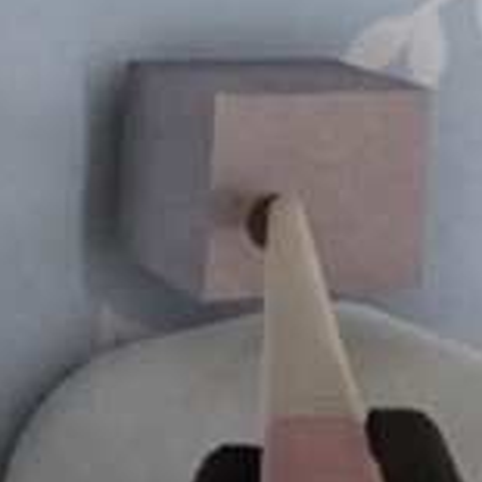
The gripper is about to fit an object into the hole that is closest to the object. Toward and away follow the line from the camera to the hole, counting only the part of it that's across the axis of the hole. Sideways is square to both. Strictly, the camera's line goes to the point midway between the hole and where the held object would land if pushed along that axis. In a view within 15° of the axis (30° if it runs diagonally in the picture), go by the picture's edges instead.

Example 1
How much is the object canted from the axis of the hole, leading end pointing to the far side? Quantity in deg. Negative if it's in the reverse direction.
24
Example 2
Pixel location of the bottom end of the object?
(285, 212)
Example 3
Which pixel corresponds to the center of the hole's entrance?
(272, 221)
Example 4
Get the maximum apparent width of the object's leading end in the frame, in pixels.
36 px
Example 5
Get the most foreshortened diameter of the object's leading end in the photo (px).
34 px
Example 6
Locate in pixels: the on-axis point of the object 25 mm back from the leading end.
(287, 231)
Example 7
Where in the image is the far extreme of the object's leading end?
(300, 220)
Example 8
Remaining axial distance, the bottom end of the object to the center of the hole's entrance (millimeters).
3.8 mm
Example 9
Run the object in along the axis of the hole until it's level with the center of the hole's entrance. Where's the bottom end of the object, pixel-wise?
(273, 206)
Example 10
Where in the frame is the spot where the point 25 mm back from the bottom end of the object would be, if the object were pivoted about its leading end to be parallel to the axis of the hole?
(374, 255)
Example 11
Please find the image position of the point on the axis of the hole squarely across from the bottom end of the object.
(284, 227)
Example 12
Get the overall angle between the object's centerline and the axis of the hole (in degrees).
24°
